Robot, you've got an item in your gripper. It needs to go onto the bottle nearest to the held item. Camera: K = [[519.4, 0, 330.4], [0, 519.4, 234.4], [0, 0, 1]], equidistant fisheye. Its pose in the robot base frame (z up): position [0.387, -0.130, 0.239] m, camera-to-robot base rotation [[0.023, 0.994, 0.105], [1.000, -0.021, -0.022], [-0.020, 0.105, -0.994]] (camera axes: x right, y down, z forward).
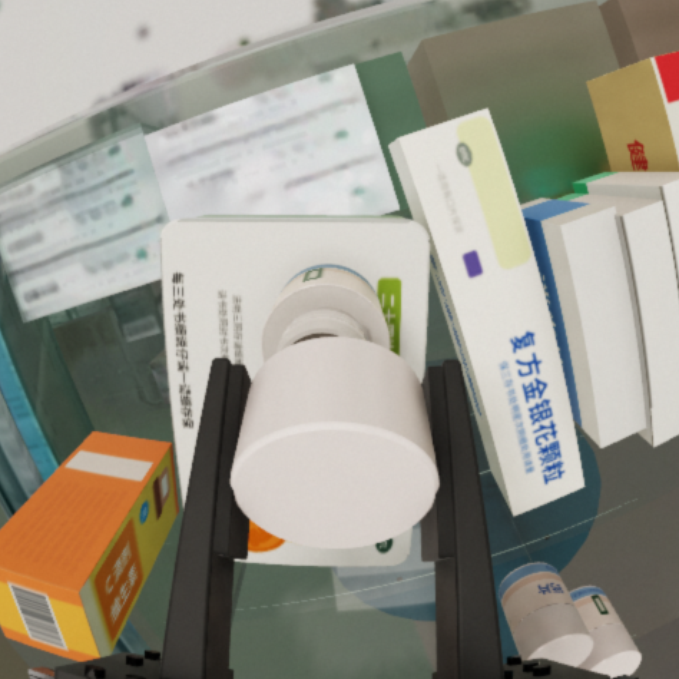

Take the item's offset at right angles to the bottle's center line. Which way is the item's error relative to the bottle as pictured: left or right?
Right

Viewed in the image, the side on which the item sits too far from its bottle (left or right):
Right

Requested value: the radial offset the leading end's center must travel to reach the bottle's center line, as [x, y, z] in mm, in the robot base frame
[-0.2, -3.8, 0.0]

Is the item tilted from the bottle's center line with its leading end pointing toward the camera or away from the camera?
toward

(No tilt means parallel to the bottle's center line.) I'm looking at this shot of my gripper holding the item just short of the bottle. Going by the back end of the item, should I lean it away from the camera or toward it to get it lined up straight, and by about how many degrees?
Toward the camera, 18°

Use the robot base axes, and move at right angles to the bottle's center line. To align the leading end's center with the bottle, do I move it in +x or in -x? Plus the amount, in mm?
0 mm

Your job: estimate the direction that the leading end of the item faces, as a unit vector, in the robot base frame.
[-0.30, 0.01, -0.95]

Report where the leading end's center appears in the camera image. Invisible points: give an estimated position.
(336, 406)

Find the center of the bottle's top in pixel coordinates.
(322, 374)

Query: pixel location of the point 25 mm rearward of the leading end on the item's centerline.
(334, 491)

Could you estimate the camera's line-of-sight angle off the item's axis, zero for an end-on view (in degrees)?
43°

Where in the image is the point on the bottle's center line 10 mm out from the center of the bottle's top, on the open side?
(321, 389)

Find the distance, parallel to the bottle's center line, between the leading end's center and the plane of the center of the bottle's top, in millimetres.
20 mm

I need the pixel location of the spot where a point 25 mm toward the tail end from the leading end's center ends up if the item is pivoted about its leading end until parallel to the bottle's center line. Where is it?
(334, 462)

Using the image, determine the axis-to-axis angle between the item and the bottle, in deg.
18°
